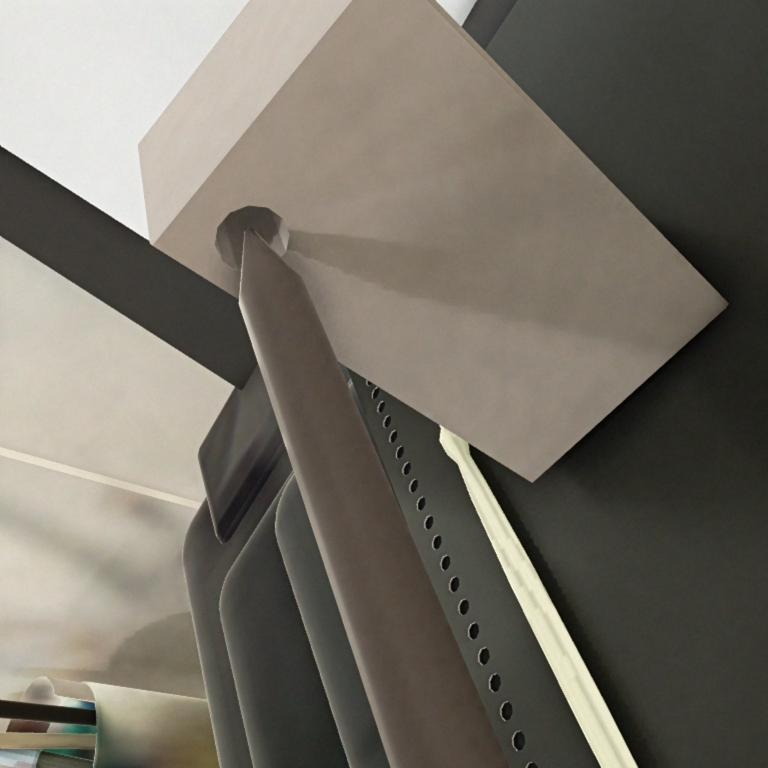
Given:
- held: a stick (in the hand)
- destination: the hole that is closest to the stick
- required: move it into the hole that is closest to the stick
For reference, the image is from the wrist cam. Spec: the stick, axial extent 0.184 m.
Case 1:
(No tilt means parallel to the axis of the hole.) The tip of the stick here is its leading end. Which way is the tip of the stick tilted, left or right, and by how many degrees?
Left, 2 degrees
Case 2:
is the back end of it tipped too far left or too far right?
right
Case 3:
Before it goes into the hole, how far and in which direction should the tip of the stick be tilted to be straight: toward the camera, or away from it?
7° away from the camera
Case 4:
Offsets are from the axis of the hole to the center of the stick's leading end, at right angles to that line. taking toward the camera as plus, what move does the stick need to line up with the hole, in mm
-1.8 mm
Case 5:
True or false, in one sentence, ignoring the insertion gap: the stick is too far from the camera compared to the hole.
False, it is not too far from the camera.
